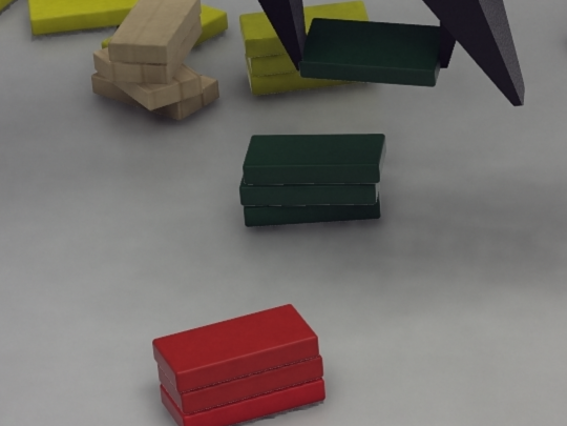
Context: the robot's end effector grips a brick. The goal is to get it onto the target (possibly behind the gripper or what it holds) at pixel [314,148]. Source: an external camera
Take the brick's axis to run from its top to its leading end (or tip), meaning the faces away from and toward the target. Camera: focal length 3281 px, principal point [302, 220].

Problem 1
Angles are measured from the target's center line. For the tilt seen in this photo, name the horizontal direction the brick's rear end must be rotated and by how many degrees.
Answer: Right, 2°
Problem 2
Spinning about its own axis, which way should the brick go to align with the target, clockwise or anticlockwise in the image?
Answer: It should go anticlockwise.
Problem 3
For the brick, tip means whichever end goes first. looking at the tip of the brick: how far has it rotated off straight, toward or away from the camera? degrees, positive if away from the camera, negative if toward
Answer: +16°
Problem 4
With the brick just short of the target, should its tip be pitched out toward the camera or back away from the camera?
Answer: Out toward the camera
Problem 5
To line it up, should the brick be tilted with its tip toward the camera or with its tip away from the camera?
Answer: Tilt it 16° with its tip toward the camera.
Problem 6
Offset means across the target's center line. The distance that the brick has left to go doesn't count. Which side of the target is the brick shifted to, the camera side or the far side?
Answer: The far side, 4.2 mm.
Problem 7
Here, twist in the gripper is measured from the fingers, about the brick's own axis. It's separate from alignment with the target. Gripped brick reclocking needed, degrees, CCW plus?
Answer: +7°
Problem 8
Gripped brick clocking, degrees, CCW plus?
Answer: -7°
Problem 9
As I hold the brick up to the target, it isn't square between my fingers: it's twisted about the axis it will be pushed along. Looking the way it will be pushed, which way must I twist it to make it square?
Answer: Counterclockwise
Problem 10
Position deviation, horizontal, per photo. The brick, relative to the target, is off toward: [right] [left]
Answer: Right
